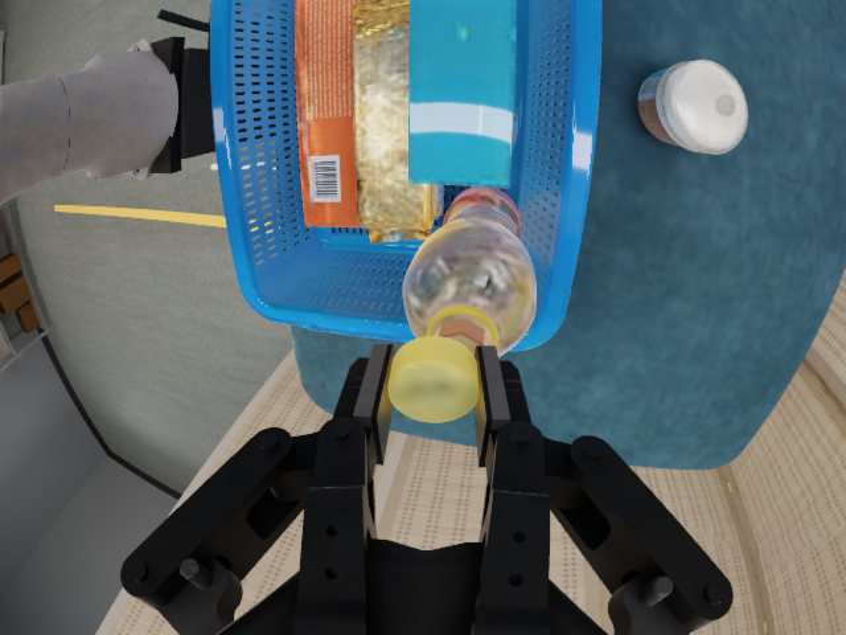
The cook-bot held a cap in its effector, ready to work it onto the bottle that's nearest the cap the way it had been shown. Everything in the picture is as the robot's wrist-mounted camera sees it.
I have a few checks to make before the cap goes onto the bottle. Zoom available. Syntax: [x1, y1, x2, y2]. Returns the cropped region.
[330, 240, 510, 420]
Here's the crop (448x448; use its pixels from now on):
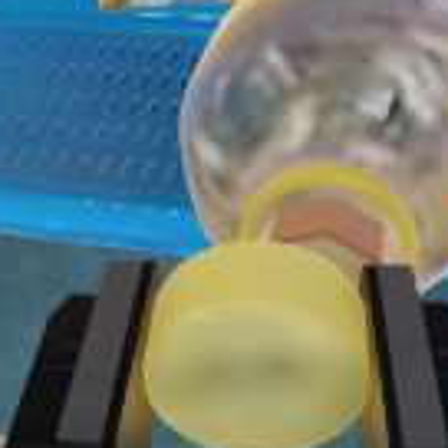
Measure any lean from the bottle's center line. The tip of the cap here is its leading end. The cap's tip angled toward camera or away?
toward
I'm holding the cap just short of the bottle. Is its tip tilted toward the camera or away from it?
Toward the camera.
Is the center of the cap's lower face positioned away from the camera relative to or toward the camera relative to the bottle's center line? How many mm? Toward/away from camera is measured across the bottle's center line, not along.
toward, 5.1 mm
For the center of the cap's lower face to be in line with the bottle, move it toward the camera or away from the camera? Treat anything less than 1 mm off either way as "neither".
away
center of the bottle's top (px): (317, 294)
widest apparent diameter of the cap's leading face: 211 px
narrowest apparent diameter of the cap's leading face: 151 px
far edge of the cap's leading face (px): (243, 386)
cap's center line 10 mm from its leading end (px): (256, 370)
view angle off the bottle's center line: 36.9°
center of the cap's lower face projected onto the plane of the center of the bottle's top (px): (276, 257)
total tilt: 9.4°
